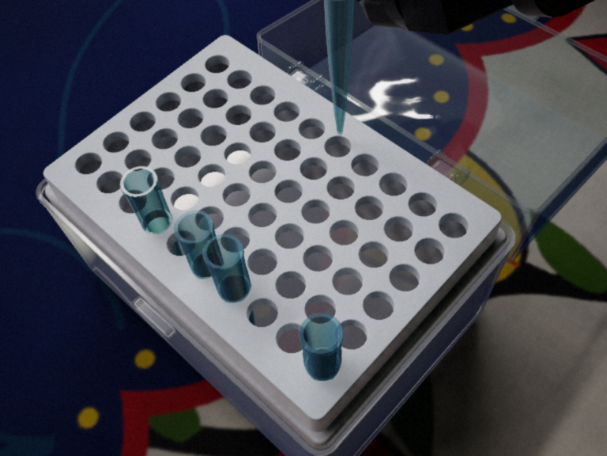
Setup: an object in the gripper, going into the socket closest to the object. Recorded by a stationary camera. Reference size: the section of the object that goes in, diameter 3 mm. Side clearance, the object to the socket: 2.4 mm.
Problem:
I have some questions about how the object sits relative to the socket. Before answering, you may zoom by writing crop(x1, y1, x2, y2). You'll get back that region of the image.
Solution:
crop(280, 50, 410, 180)
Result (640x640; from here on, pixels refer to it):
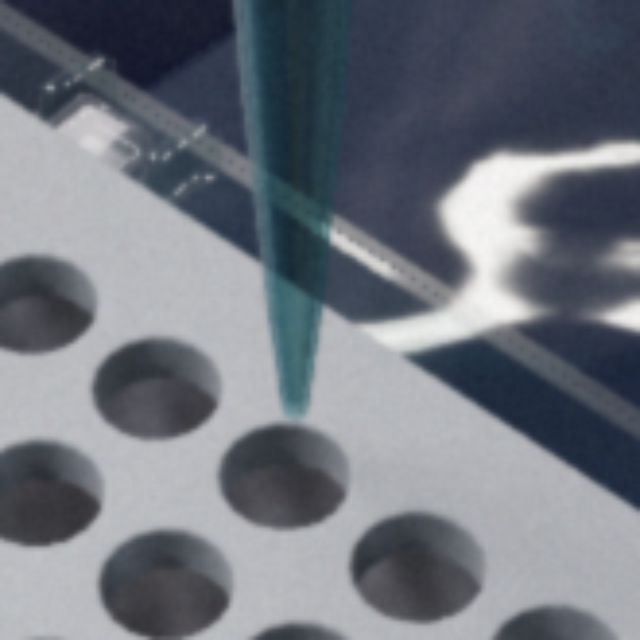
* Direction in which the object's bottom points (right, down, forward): [0.05, 0.52, 0.85]
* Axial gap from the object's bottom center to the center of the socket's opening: 2 mm
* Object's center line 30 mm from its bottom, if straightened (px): [290, 40]
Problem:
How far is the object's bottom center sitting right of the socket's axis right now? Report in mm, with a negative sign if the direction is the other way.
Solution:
1
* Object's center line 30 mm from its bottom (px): [293, 42]
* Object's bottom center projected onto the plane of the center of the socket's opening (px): [295, 435]
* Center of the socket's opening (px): [286, 475]
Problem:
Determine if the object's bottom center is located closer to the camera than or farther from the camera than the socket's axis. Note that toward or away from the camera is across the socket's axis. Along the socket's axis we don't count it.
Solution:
Farther
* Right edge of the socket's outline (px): [352, 474]
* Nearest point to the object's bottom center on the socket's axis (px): [285, 450]
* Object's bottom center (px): [295, 410]
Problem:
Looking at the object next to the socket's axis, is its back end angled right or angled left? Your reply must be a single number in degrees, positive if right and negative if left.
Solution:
0
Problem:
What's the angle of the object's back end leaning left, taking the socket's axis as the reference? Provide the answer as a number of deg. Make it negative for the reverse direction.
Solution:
0
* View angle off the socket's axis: 38 deg
